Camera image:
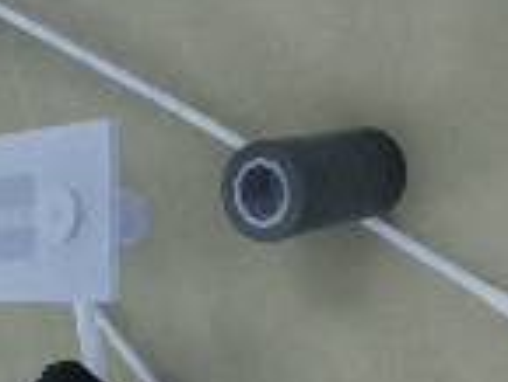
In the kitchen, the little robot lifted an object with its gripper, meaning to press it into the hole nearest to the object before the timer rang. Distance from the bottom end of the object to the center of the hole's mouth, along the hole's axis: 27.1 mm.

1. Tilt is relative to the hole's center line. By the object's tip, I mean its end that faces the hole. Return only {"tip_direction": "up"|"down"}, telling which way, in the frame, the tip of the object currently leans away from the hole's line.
{"tip_direction": "down"}
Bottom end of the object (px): [130, 217]
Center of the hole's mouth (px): [261, 192]
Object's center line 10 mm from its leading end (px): [68, 214]
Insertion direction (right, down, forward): [0.66, -0.22, 0.71]
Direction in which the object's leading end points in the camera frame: [0.70, -0.05, 0.71]
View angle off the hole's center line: 37°
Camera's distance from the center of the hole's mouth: 15.3 cm
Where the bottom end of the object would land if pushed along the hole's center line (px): [262, 192]
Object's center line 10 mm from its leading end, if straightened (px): [71, 228]
